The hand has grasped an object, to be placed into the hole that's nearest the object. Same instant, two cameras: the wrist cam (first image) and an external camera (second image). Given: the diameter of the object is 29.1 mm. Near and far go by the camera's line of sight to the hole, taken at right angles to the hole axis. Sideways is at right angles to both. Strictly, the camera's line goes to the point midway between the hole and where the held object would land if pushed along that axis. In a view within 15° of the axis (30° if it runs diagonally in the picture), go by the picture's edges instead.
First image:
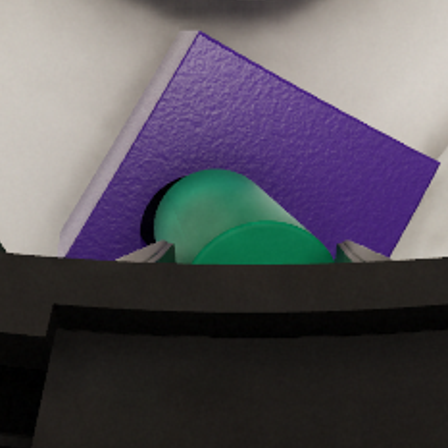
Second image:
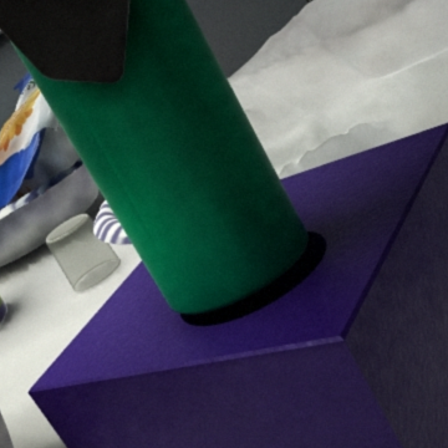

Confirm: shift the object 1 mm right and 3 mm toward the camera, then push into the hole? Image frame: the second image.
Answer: Yes. It's already straight, so go ahead.
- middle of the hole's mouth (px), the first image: (201, 232)
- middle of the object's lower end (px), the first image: (213, 225)
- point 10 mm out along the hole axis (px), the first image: (206, 241)
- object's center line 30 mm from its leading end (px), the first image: (234, 257)
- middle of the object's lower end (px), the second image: (237, 270)
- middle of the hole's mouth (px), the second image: (250, 276)
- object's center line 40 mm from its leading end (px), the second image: (132, 82)
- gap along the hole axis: 1 mm
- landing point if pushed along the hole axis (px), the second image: (240, 275)
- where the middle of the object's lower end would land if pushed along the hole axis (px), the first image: (212, 224)
